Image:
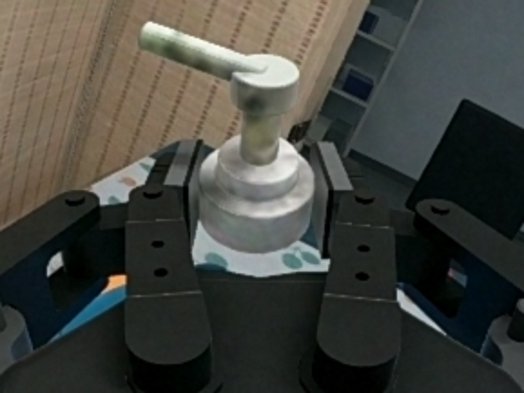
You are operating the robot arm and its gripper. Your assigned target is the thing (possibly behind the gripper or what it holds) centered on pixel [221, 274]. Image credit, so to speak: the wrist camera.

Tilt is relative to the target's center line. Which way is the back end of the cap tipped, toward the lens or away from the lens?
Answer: Toward the lens

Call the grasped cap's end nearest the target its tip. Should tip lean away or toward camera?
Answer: toward

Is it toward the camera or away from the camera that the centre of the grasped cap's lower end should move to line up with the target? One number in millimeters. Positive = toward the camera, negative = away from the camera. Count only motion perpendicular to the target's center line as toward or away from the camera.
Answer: -2.4
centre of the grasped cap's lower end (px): (254, 212)
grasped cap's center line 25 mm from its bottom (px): (259, 152)
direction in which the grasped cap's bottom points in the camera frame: [-0.07, 0.85, 0.52]

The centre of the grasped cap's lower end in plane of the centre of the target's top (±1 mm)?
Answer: no
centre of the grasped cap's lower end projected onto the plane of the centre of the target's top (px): (221, 278)
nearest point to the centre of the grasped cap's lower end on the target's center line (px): (253, 209)
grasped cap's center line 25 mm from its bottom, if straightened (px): (286, 147)
